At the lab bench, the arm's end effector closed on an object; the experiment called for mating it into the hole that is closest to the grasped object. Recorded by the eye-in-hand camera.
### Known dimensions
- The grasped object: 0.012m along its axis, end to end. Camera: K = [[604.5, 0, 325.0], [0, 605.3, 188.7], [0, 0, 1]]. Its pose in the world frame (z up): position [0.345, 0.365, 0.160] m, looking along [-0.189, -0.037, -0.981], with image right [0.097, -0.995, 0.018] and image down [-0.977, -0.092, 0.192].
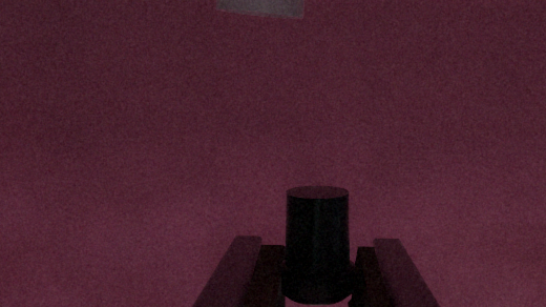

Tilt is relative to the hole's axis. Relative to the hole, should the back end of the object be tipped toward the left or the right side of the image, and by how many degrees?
Toward the left side, 5 degrees
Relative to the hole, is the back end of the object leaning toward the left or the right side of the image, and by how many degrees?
Toward the right side, 5 degrees
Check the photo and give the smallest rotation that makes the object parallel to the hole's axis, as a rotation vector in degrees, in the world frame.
[0, -1, -5]
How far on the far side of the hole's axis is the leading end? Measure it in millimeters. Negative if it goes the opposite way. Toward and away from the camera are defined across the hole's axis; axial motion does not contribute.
-4.1
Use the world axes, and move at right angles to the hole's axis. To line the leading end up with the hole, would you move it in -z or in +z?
-z
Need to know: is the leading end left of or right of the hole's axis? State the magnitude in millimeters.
8.0 mm right
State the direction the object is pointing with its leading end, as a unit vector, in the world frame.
[1.00, 0.09, 0.01]
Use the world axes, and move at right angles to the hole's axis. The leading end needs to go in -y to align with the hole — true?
No
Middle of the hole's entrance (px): [259, 14]
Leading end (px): [317, 191]
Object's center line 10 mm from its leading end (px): [317, 277]
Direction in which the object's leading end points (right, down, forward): [0.00, -0.98, -0.20]
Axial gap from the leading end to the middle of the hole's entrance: 18.4 mm
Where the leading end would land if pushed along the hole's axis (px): [334, 20]
